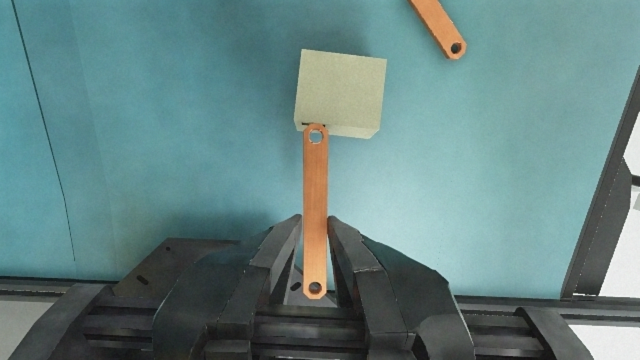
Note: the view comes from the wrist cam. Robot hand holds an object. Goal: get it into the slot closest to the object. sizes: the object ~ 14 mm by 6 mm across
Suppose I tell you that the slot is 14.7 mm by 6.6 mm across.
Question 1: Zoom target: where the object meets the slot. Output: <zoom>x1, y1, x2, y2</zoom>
<zoom>270, 90, 390, 210</zoom>
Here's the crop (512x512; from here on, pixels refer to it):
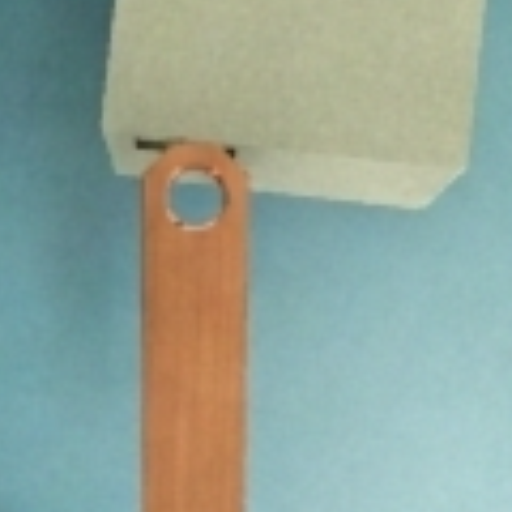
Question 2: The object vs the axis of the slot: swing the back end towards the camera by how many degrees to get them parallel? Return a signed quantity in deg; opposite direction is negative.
8.4
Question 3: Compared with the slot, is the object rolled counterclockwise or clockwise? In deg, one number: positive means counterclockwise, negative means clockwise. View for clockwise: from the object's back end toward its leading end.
-1.0
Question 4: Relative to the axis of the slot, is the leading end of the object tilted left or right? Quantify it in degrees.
Left, 6.2°
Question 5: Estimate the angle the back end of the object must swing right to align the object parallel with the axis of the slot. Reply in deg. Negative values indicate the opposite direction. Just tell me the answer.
-6.2
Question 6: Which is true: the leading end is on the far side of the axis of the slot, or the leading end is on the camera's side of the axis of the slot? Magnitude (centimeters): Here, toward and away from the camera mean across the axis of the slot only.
Hard to tell from this view: somewhere between 1.6 cm to the camera's side and 0.5 cm to the camera's side. I'd look again from closer, or from another side.
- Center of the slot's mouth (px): (184, 149)
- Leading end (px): (195, 144)
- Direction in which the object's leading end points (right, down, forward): [0.01, -0.99, -0.12]
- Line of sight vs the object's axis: 85.1°
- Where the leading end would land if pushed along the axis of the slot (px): (197, 126)
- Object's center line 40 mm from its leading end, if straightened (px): (162, 444)
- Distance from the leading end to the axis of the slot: 1.4 cm
